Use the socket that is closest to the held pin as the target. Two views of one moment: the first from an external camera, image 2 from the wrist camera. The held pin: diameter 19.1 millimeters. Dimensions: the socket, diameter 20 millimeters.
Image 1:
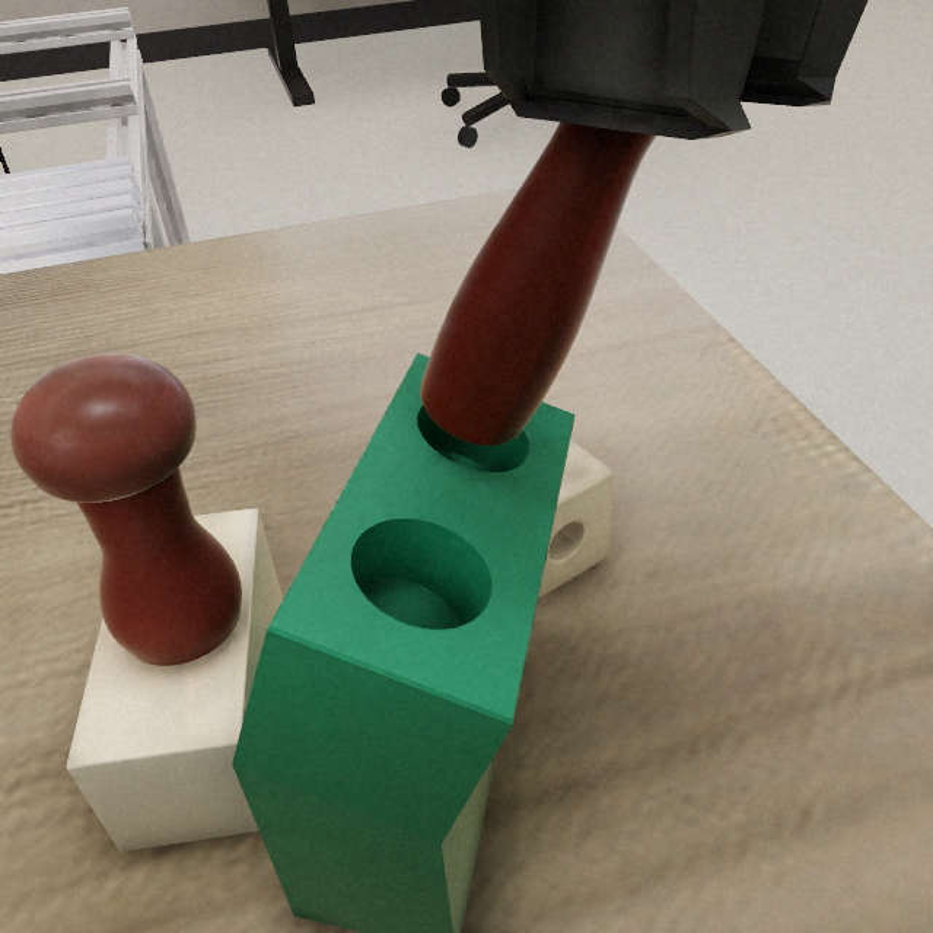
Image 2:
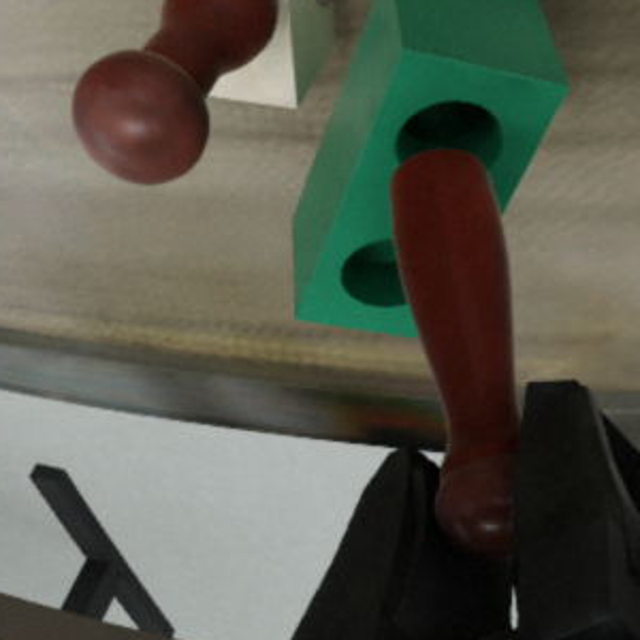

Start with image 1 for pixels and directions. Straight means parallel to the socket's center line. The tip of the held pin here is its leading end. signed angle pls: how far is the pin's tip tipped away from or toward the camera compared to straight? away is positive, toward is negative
+6°

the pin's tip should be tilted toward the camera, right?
yes

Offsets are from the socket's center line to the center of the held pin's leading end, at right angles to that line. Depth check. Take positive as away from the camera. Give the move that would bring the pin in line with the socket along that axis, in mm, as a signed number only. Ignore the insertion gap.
+3.3

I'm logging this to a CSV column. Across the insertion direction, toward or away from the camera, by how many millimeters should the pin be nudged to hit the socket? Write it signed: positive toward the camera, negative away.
-3.3

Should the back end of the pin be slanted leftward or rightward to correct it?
It should be slanted leftward.

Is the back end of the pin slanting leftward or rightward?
It slants rightward.

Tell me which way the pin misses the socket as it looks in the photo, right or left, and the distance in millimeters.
Left, 1.9 millimeters
